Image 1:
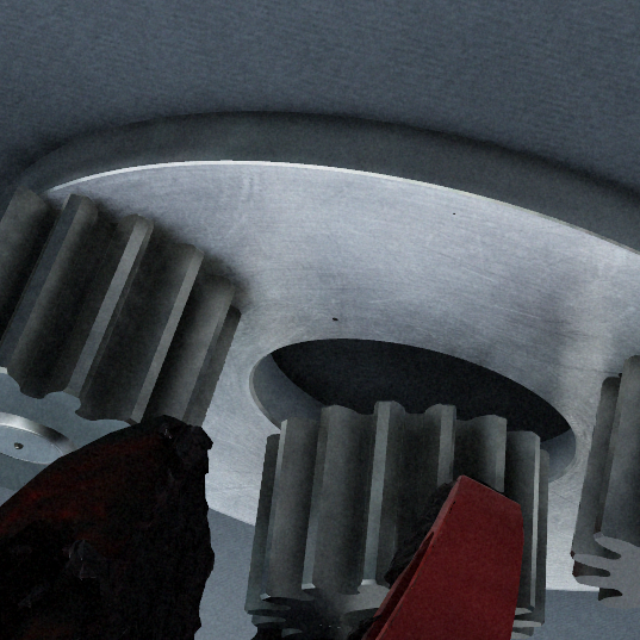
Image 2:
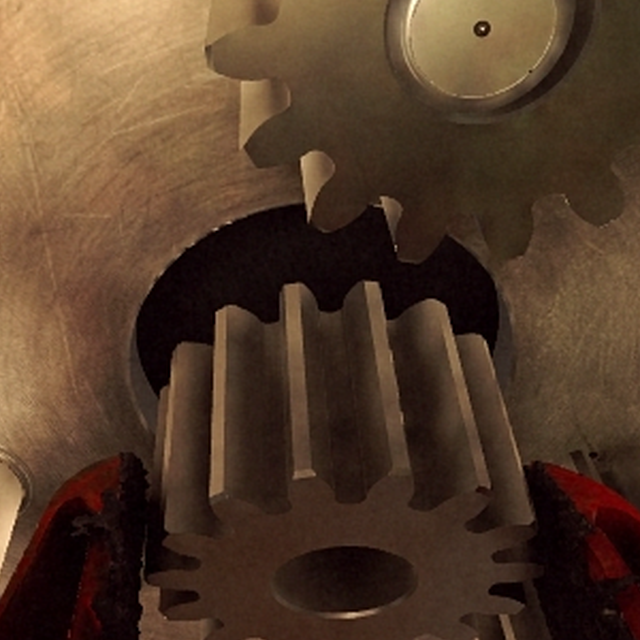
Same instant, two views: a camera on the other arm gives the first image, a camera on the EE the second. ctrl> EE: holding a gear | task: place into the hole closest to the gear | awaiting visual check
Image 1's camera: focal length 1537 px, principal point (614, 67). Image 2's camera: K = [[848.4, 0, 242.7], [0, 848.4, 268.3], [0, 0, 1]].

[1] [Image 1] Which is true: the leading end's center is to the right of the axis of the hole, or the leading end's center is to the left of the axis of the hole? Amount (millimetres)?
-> 0.5 mm right
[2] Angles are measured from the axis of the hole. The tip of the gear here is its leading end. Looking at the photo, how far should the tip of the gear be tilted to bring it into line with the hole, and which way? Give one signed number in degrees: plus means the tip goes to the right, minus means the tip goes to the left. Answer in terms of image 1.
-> 10.1°
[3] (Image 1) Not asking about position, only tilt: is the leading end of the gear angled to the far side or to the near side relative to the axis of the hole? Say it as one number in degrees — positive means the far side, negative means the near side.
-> -3.0
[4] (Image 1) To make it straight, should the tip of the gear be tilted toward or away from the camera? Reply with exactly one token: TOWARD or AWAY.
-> AWAY
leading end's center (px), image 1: (409, 449)
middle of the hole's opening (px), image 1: (413, 421)
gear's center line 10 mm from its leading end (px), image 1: (404, 515)
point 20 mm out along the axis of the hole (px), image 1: (379, 547)
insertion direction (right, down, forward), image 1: [0.16, -0.78, 0.60]
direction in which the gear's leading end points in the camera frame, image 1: [0.00, -0.84, 0.54]
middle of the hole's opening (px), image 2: (320, 373)
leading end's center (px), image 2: (326, 398)
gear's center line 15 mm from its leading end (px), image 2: (336, 500)
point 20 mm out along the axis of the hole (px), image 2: (333, 485)
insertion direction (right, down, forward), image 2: [0.00, -0.53, 0.85]
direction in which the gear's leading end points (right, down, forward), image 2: [0.00, -0.68, 0.74]
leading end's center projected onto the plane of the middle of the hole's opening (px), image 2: (323, 375)
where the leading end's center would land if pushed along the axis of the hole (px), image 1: (416, 421)
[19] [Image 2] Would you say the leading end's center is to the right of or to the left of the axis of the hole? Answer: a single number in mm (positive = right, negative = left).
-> 0.5
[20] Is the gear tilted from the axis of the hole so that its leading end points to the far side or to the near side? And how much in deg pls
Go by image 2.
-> 10.4° to the near side
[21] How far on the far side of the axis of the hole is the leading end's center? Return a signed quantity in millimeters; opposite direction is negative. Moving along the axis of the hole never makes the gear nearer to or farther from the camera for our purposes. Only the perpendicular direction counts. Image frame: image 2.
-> 0.4
